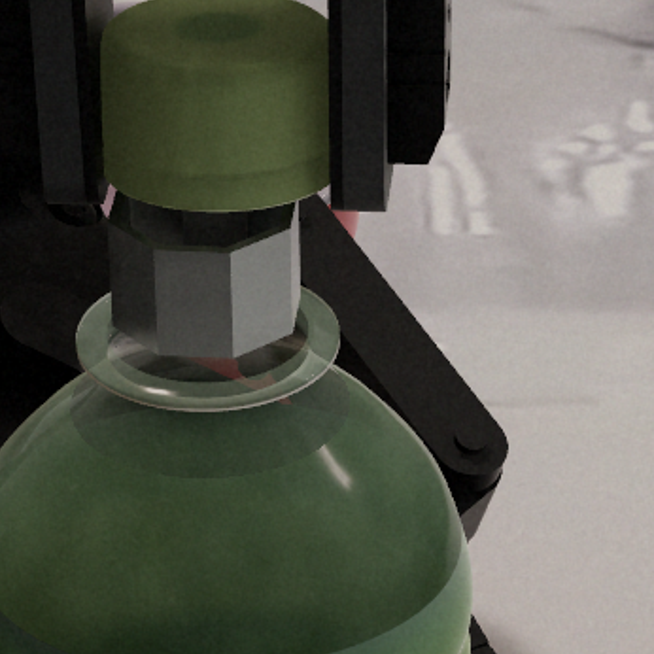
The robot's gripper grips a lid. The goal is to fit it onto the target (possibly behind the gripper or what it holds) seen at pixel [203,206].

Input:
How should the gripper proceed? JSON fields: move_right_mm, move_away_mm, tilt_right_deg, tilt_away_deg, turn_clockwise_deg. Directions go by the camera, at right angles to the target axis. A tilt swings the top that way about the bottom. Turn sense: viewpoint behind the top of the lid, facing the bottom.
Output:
{"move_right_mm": -2.4, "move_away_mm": -5.8, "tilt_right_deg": 0, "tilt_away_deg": -6, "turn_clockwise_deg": 0}
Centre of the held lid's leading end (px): (221, 165)
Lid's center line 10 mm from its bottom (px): (219, 89)
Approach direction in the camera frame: [-0.02, 0.83, 0.55]
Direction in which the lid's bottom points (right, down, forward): [-0.02, 0.89, 0.46]
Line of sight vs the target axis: 61°
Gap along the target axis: 2 mm
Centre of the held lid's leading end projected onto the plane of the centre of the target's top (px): (222, 182)
